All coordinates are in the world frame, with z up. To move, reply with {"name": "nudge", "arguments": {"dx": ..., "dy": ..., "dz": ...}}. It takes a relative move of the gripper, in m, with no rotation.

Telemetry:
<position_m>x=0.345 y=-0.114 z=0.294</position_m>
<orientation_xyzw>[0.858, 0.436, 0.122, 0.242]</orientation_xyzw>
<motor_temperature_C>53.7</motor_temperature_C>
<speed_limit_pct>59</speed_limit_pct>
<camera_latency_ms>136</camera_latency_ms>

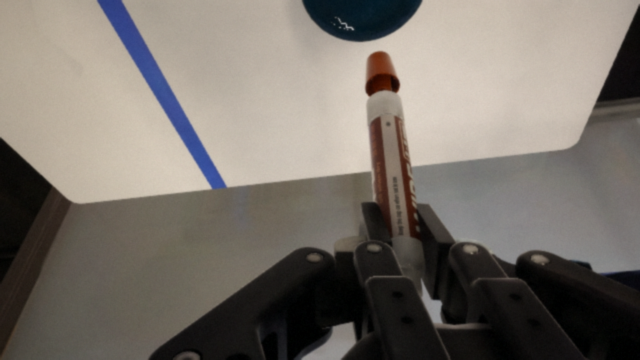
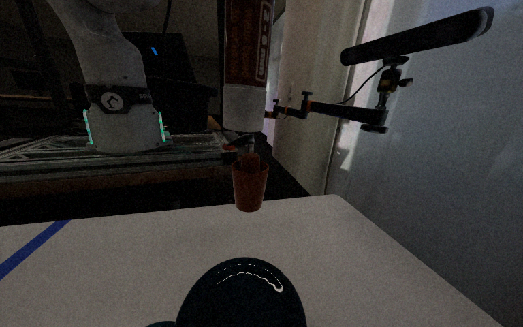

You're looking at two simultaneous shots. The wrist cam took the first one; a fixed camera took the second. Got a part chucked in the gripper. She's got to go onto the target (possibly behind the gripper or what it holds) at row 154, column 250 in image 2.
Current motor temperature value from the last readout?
53.7 C
